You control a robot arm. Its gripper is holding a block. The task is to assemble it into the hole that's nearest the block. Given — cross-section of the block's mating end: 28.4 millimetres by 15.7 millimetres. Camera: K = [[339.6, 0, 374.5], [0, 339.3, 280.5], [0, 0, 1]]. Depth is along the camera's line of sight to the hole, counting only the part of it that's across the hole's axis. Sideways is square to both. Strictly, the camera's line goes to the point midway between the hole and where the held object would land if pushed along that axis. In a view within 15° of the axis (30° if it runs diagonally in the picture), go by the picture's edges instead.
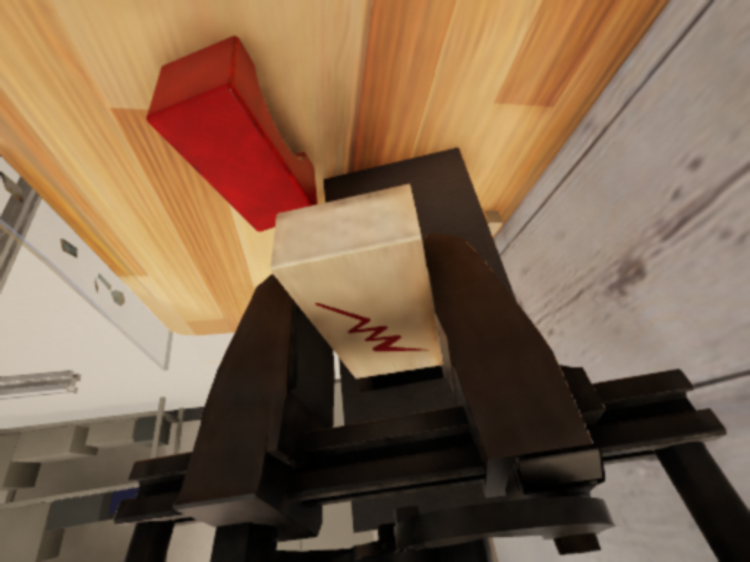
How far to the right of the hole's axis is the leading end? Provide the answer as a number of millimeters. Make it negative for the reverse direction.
0.2
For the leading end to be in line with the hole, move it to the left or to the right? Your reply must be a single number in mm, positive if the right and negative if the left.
-0.2
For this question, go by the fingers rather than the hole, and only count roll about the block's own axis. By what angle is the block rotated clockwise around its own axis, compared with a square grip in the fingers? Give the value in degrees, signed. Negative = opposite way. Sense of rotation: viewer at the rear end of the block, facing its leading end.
2
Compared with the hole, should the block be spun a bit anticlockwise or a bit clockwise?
anticlockwise
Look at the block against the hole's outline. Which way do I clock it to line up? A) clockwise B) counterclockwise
B
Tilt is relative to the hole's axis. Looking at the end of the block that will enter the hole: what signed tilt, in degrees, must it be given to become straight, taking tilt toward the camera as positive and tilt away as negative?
-7°
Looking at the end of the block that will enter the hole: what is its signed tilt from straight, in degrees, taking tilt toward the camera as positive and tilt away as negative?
7°
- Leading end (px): x=396, y=350
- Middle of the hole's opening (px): x=399, y=359
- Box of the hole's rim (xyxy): [354, 327, 448, 392]
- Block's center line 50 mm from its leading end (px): x=358, y=258
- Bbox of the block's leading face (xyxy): [354, 323, 443, 379]
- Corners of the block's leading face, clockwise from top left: x=354, y=336, x=434, y=323, x=443, y=366, x=356, y=379
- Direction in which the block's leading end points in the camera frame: [0.21, 0.56, 0.80]
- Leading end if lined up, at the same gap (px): x=395, y=350
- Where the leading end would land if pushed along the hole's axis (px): x=399, y=358
